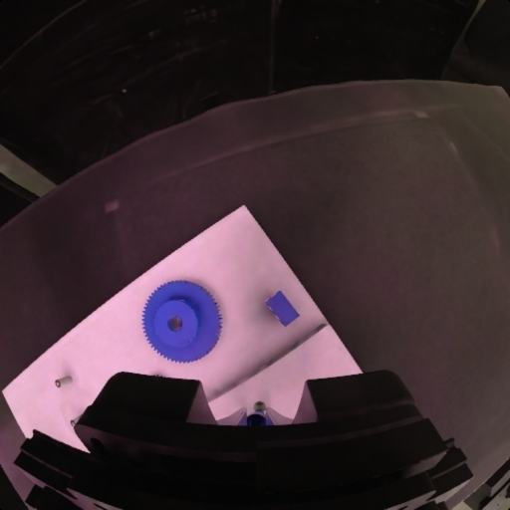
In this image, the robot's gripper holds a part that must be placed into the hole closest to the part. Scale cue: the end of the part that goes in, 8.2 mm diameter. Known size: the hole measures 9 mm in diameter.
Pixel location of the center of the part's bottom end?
(258, 414)

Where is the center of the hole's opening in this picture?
(259, 407)

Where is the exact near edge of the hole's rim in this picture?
(259, 401)

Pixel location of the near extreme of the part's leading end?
(259, 409)

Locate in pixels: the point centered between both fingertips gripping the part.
(255, 412)

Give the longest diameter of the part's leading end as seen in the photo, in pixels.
12

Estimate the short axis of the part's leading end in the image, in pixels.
11

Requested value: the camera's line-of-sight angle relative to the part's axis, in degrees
13

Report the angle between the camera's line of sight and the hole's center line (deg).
25

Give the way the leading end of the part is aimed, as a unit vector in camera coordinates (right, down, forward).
[0.09, 0.42, 0.90]

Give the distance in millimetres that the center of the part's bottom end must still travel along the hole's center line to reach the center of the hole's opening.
8 mm

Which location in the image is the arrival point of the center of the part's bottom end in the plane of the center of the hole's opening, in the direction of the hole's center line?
(258, 410)

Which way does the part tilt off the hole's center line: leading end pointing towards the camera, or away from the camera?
away

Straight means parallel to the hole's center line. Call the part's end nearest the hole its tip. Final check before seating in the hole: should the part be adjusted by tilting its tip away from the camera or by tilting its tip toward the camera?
It should be adjusted by tilting its tip 15° toward the camera.

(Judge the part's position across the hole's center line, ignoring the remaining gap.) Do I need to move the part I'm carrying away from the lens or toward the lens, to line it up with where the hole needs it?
I need to move it toward the lens.

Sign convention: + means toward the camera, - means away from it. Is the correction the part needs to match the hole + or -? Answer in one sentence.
The correction is +.

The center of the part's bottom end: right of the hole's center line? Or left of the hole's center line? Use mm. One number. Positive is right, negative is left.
-1

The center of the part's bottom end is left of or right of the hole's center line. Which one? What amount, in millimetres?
1 mm left
